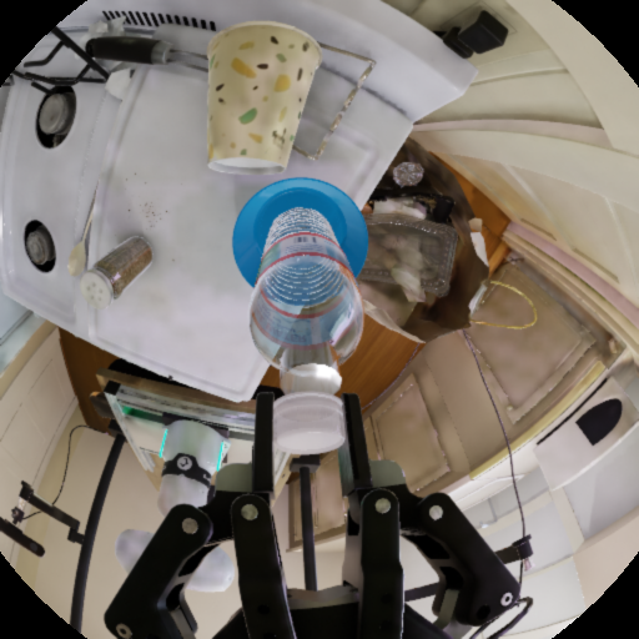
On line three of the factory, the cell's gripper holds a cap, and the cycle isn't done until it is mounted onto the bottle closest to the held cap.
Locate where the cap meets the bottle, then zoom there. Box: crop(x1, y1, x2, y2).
crop(260, 340, 390, 470)
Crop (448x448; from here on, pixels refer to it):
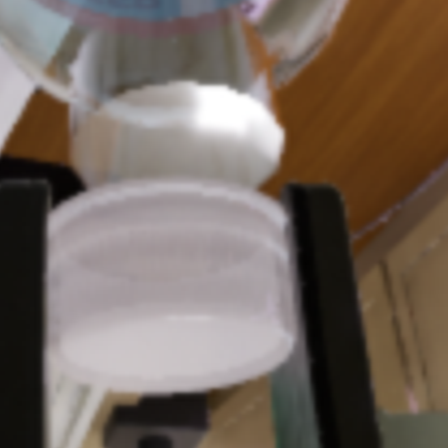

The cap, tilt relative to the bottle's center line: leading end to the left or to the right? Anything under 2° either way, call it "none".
none

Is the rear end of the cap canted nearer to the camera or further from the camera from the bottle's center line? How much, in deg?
further, 9°

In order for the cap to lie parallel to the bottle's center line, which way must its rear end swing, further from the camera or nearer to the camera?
nearer

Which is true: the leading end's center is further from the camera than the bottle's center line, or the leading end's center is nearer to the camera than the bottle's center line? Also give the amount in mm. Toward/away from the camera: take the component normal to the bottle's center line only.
further, 5.3 mm

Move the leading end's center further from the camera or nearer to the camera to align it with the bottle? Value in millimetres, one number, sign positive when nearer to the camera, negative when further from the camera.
5.3

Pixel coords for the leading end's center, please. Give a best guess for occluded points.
[164, 238]

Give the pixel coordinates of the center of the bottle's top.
[177, 158]

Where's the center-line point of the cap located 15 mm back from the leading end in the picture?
[172, 360]

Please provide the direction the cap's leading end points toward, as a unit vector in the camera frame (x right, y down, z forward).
[-0.08, -0.70, 0.71]

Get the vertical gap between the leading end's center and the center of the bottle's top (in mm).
7.7 mm

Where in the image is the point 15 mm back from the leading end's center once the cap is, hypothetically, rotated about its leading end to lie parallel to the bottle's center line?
[170, 351]

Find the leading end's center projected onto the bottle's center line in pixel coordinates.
[180, 209]

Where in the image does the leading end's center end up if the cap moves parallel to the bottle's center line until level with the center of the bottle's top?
[162, 187]
